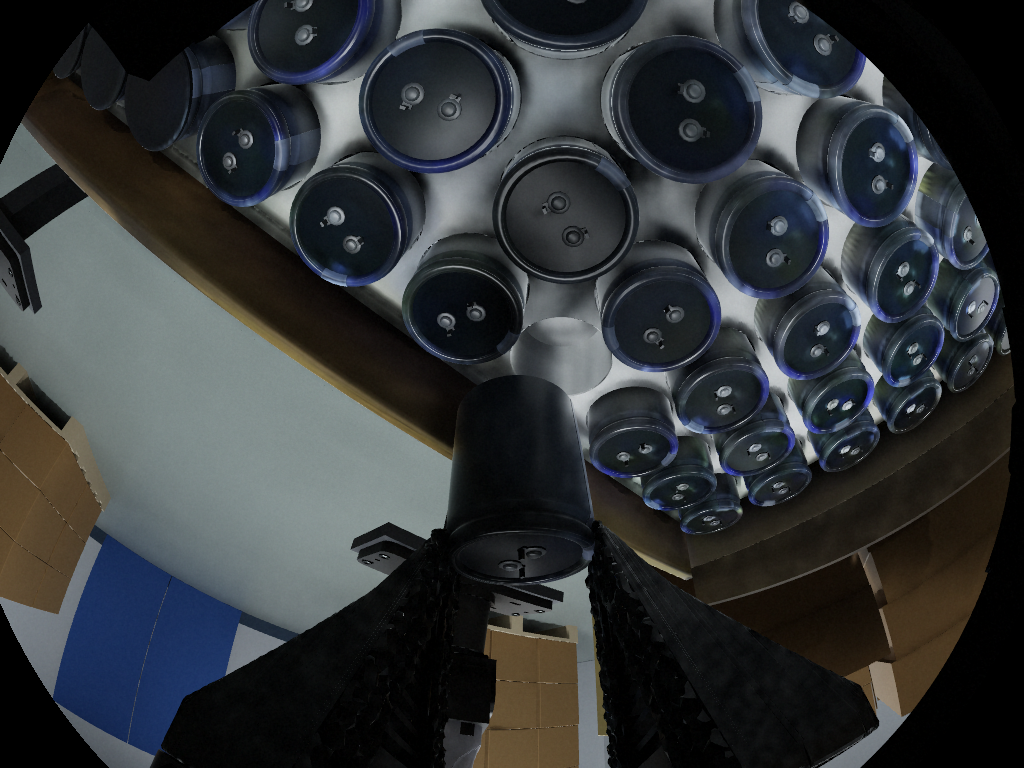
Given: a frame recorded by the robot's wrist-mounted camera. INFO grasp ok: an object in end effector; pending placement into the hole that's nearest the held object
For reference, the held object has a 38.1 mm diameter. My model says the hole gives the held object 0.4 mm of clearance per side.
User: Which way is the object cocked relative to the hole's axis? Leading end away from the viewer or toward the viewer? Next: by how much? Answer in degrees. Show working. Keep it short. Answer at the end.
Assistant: Leading end at (516, 417)
50 mm back along its center line: (522, 563)
If it were straight, that would be at (496, 564)
The difference has a component of 2.6 px toward the viewer
At about 1.29 px/mm, that's 2.6 / 1.29 = 2.0 mm
Its tail end leans asin(2.0 / 50) = 2° that way, so its leading end points away from the viewer
=> 2° away
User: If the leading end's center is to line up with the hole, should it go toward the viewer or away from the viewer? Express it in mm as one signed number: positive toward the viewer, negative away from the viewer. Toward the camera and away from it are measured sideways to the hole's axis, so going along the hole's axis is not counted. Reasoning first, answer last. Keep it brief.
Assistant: Leading end at (516, 417), hole at (561, 360)
Gap along the axis ≈ 31.9 mm
Pushed straight in, it lands at (524, 355)
Its miss has a component of 2.5 px toward the viewer
Scale that way ≈ 1.99 px/mm
Offset = 2.5 / 1.99 = 1.3 mm
=> -1.3
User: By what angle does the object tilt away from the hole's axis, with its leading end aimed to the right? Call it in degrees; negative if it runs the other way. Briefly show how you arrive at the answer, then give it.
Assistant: Leading end at (516, 417)
50 mm back along its center line: (522, 563)
If it were straight, that would be at (496, 564)
The difference has a component of 25.7 px to the right
At about 4.03 px/mm, that's 25.7 / 4.03 = 6.4 mm
Its tail end leans asin(6.4 / 50) = 7° that way, so its leading end points to the left
=> -7
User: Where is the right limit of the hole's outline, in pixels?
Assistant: (611, 364)
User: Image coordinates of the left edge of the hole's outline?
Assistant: (510, 356)
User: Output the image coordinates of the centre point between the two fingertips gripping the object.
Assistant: (521, 545)
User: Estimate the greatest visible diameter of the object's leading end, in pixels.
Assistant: 117
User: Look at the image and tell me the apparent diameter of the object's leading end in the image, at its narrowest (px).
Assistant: 81
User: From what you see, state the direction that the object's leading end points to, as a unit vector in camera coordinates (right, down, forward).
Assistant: [-0.02, -0.66, 0.75]
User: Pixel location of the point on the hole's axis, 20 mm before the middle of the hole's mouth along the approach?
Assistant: (560, 397)
